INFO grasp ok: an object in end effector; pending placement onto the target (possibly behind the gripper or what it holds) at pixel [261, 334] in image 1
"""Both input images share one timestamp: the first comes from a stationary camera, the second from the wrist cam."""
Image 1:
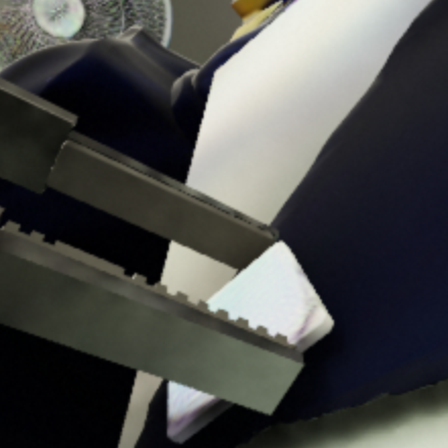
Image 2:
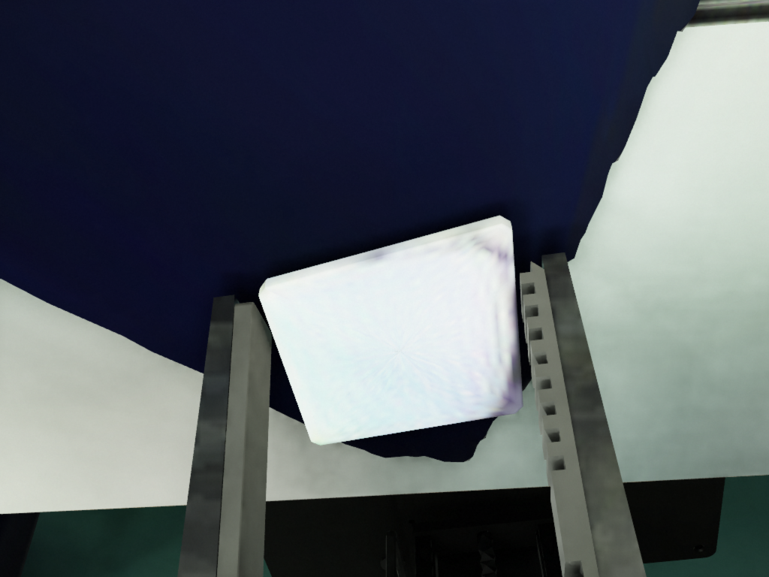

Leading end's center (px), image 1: (244, 333)
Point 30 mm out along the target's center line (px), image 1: (165, 248)
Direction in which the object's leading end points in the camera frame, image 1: [0.64, 0.66, 0.39]
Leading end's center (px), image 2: (400, 335)
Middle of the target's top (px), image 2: (395, 315)
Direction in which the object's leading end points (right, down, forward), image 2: [-0.01, -0.61, 0.80]
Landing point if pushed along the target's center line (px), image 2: (400, 324)
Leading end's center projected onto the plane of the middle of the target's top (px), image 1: (253, 341)
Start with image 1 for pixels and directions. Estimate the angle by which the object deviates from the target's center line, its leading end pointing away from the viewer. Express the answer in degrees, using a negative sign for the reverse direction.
0
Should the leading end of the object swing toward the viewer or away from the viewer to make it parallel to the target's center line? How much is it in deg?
0°
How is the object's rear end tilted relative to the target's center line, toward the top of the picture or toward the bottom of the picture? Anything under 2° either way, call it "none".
none
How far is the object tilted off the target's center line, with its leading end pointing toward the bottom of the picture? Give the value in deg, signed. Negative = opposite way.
0
